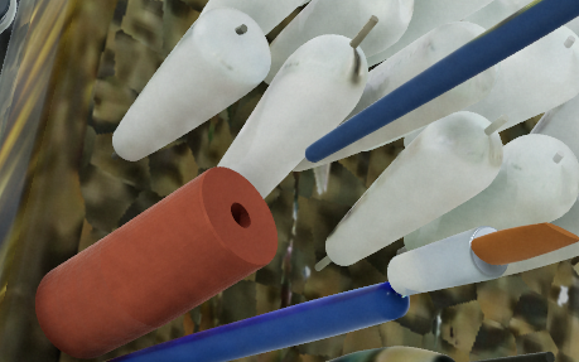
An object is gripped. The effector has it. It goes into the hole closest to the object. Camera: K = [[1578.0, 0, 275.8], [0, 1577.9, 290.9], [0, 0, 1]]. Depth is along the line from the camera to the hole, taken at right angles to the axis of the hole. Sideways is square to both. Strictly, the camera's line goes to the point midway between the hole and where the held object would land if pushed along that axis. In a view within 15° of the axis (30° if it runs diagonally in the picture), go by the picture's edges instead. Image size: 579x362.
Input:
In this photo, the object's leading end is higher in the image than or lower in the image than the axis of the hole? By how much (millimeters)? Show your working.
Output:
Leading end at (306, 157), hole at (240, 215)
Gap along the axis ≈ 18.6 mm
Pushed straight in, it lands at (232, 204)
Its miss has a component of 13.4 px toward the top of the picture
Scale that way ≈ 5.35 px/mm
Offset = 13.4 / 5.35 = 2.5 mm
Answer: Higher, 2.5 mm

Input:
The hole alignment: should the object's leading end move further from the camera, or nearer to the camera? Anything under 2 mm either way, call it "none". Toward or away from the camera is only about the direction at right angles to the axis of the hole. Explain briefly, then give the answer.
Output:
Leading end at (306, 157), hole at (240, 215)
Gap along the axis ≈ 18.6 mm
Pushed straight in, it lands at (232, 204)
Its miss has a component of 0.7 px nearer to the camera
Scale that way ≈ 2.82 px/mm
Offset = 0.7 / 2.82 = 0.2 mm
Answer: none

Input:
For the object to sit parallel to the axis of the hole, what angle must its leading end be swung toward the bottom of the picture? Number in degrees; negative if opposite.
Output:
1

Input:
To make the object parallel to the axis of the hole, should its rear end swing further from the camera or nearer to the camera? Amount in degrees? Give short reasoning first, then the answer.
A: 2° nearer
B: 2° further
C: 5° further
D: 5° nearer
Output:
If it were straight, the object would be seen about 61° from end-on
It's seen about 56° from end-on
Its rear end leans 61 - 56 = 5° nearer to the camera, so its leading end points further from the camera
Answer: C

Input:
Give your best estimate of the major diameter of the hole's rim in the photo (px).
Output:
29 px

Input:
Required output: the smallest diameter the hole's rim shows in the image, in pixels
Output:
15 px

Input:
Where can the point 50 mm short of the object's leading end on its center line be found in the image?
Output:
(526, 23)

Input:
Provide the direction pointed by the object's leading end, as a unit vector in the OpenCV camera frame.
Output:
[-0.70, 0.38, 0.61]

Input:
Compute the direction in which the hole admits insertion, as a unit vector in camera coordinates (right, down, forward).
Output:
[-0.73, 0.42, 0.53]

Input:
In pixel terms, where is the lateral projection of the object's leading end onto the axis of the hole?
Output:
(314, 169)

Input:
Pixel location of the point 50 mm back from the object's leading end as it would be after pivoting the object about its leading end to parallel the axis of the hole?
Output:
(533, 14)

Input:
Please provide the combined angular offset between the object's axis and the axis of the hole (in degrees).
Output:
6°
